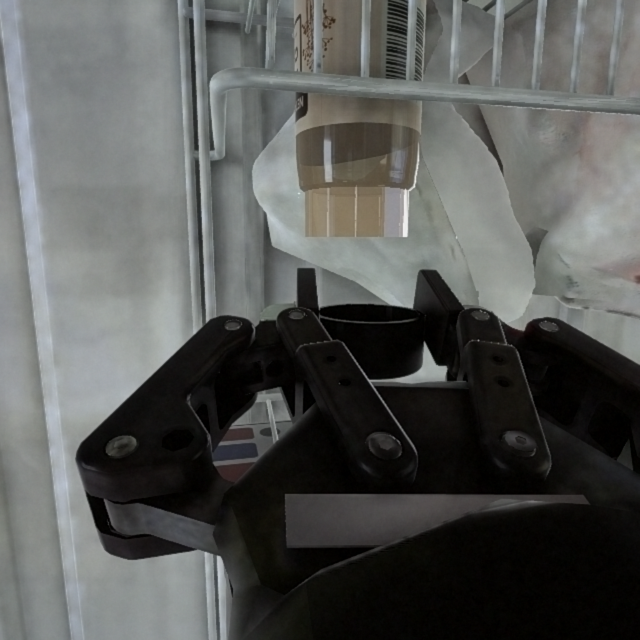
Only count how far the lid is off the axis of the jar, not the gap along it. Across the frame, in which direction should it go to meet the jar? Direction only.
left
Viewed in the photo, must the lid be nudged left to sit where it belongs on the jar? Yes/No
Yes
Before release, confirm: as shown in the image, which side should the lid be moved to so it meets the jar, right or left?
Left
